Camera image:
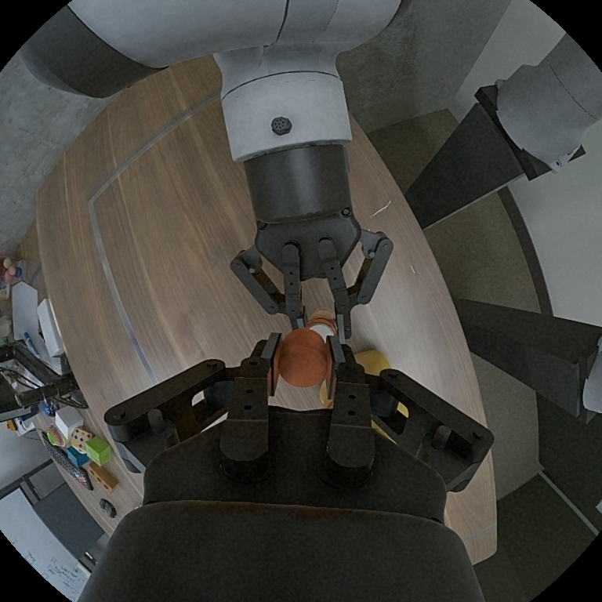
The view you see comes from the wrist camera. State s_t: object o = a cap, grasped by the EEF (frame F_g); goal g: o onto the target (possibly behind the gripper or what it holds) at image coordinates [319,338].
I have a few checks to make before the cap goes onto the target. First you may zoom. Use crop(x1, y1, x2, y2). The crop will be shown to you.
crop(250, 270, 350, 370)
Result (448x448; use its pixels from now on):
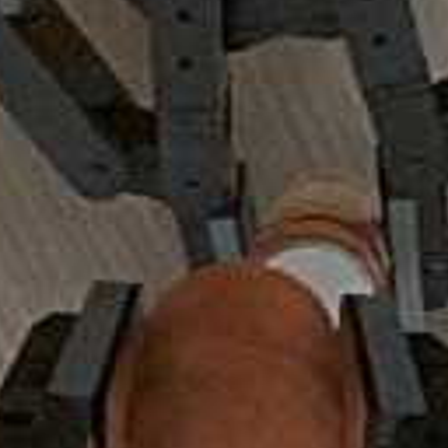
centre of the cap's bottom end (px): [239, 352]
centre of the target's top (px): [308, 307]
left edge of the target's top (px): [242, 305]
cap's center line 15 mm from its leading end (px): [237, 402]
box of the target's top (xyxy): [242, 242, 374, 371]
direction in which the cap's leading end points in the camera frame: [0.03, -0.26, 0.97]
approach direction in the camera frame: [0.13, -0.09, 0.99]
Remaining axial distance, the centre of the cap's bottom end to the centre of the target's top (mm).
Can't tell exactly from nearly end-on: about 23 to 44 mm. A side view would settle it.
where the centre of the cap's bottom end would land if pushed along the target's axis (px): [266, 294]
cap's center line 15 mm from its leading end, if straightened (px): [225, 383]
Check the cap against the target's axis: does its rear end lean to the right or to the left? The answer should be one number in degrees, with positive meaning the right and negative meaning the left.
5.9
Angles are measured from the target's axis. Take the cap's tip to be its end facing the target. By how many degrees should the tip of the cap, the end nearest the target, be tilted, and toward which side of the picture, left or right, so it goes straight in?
5.9° to the right
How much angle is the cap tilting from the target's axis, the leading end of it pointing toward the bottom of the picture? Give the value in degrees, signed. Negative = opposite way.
-9.9
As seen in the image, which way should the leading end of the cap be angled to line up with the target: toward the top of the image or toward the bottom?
bottom
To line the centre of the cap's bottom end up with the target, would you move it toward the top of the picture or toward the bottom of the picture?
down
